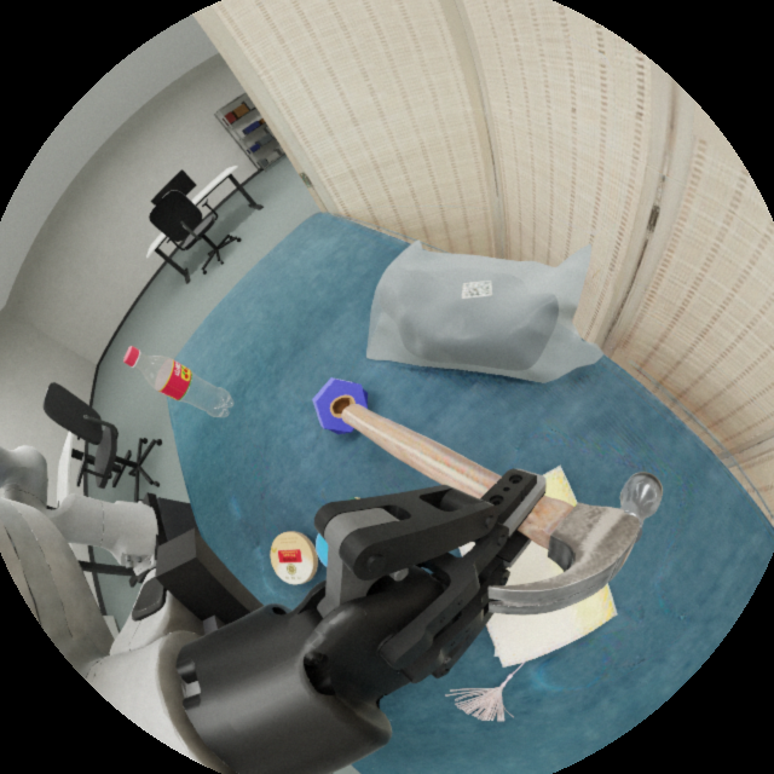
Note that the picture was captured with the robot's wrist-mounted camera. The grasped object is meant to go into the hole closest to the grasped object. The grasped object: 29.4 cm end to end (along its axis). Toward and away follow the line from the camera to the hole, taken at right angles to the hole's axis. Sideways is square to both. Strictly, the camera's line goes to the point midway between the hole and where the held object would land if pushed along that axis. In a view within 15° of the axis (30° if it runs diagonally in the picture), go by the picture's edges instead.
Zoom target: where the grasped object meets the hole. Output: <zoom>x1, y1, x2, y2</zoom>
<zoom>270, 360, 400, 490</zoom>
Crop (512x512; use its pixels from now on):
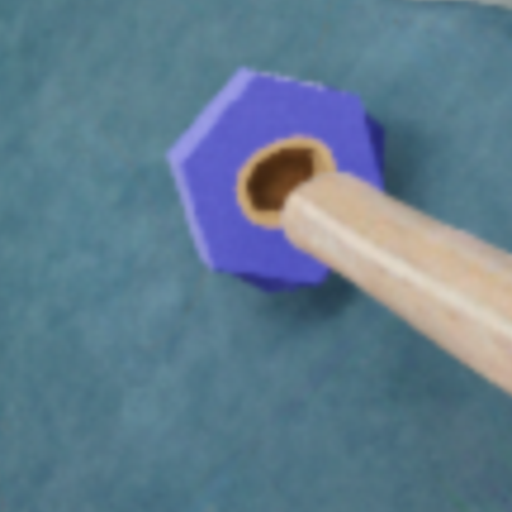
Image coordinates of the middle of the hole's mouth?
(287, 182)
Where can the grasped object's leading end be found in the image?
(322, 210)
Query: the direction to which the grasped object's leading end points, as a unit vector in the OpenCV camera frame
[-0.47, -0.14, 0.87]
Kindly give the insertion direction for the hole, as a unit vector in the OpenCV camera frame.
[-0.48, -0.13, 0.87]
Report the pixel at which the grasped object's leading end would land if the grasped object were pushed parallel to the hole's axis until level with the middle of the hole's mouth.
(269, 179)
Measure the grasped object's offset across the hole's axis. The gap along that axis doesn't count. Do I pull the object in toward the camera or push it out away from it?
Push it out away from the camera, 6 mm.
